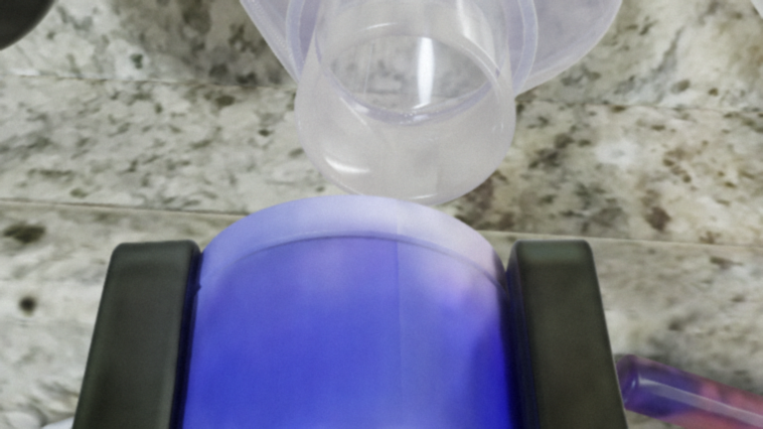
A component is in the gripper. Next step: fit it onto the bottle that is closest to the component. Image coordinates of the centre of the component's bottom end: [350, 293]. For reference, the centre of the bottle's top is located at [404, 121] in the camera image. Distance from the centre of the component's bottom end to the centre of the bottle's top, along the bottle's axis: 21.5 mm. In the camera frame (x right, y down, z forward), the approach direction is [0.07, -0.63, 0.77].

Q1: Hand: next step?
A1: Swing the component's back end 6 degrees left and 11 degrees to the near side, pivoting on its leading end. Move the component 3.7 mm right and 6.6 mm to the near side. Then push it straight on.

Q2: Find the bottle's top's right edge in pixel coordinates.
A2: [515, 134]

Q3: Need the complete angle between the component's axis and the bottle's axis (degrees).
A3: 12 degrees
